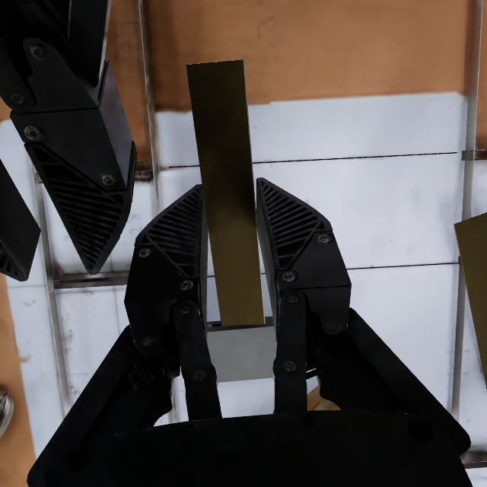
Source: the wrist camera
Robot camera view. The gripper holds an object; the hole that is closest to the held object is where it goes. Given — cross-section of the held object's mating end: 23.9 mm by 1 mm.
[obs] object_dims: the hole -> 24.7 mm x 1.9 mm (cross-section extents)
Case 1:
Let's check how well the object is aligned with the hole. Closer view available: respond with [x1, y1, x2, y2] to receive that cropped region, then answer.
[140, 180, 350, 390]
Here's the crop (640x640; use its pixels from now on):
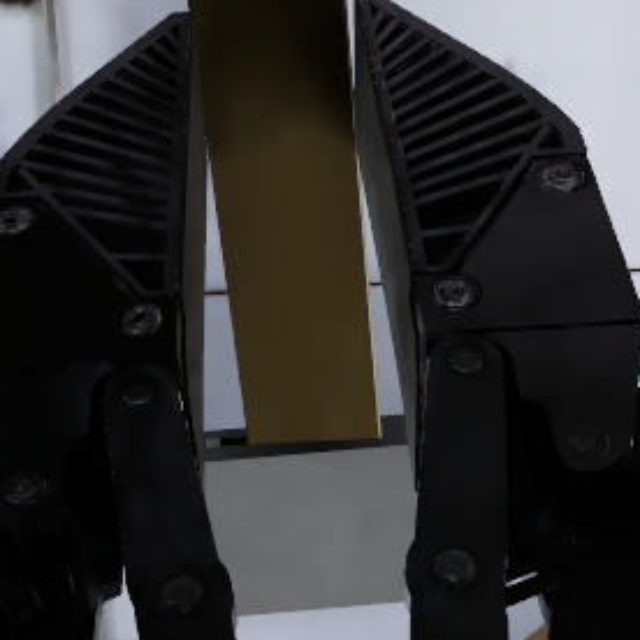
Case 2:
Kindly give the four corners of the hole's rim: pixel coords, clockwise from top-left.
(218, 438), (353, 427), (354, 434), (219, 446)
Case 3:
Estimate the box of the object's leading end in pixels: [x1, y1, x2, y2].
[248, 435, 381, 443]
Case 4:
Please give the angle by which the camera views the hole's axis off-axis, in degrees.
45
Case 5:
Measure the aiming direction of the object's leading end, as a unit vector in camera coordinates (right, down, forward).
[0.09, 0.88, 0.46]
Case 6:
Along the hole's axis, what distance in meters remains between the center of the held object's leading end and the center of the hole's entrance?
0.0044 m
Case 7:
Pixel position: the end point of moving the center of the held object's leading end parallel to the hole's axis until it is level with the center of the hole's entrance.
(316, 457)
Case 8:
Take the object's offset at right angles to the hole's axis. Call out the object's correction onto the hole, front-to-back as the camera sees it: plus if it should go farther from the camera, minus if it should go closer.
+5.8 mm
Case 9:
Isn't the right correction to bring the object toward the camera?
No
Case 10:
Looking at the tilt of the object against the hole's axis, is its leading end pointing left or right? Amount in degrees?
1° right
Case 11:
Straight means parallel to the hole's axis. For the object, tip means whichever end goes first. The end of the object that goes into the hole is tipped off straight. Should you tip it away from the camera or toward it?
away
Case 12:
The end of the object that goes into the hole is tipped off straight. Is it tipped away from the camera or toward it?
toward
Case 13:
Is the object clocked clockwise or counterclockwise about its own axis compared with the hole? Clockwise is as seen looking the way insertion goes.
clockwise
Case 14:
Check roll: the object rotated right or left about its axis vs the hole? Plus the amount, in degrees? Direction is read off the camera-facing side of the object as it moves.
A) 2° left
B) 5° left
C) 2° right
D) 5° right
B
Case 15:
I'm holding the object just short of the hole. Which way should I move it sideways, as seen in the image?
Left.
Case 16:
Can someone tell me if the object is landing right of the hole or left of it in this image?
It's landing right of it.
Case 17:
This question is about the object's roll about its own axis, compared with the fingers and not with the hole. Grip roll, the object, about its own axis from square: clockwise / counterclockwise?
clockwise
